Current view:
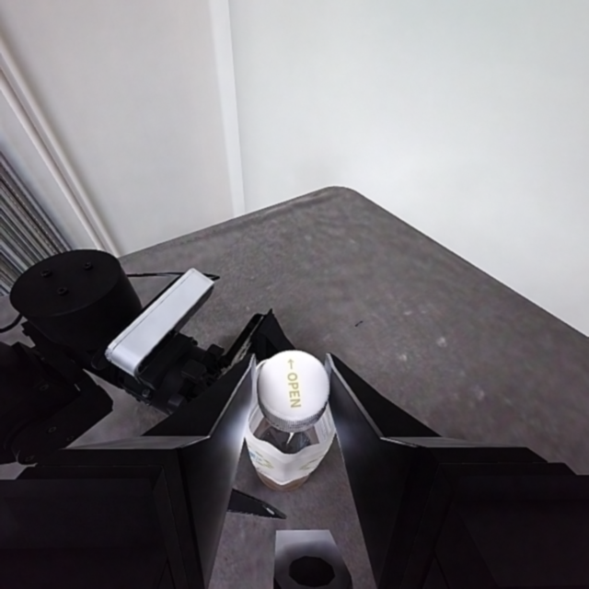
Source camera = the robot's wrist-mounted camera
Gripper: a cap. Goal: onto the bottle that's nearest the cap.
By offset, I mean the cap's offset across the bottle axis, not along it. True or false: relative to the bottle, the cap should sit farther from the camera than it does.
True
